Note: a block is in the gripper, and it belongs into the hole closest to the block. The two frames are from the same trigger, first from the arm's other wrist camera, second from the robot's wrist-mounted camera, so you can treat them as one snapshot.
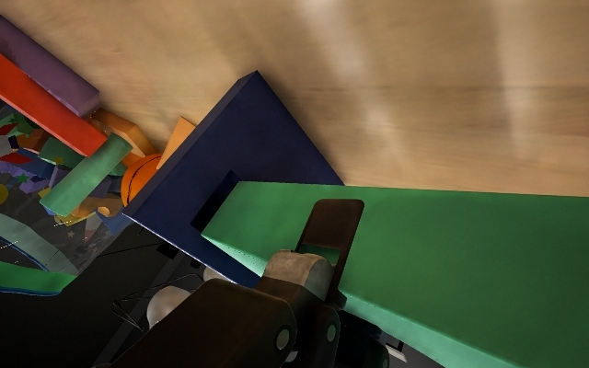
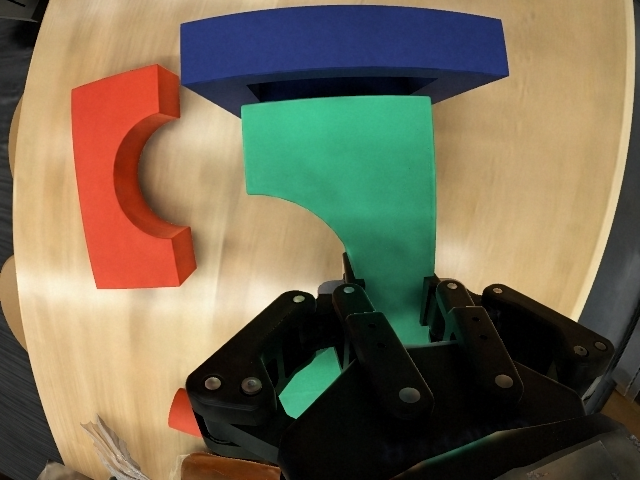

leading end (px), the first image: (260, 239)
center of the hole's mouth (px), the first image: (253, 229)
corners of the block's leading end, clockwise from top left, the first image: (238, 180), (305, 243), (280, 290), (199, 234)
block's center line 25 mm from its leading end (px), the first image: (285, 246)
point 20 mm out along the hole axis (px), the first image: (271, 234)
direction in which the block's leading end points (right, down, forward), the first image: [-0.67, -0.02, 0.74]
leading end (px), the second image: (334, 103)
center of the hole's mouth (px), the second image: (340, 87)
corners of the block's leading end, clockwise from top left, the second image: (240, 102), (431, 94), (404, 108), (255, 115)
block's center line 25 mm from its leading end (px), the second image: (337, 159)
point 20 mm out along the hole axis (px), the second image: (343, 130)
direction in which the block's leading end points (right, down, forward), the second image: [-0.07, -0.97, -0.24]
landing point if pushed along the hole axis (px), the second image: (332, 86)
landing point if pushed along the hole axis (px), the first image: (253, 237)

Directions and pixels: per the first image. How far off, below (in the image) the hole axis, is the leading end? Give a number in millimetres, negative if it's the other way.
4.7

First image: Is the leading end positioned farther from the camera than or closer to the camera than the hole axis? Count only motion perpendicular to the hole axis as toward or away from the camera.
farther

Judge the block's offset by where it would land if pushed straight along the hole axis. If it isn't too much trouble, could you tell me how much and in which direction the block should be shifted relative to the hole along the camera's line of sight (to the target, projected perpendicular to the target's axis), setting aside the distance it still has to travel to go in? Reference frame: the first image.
2.3 mm toward the camera

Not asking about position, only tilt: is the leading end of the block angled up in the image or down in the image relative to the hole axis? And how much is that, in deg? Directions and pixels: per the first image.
0 degrees

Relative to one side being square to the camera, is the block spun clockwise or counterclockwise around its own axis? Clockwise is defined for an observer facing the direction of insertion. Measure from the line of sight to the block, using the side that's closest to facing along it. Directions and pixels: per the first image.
clockwise
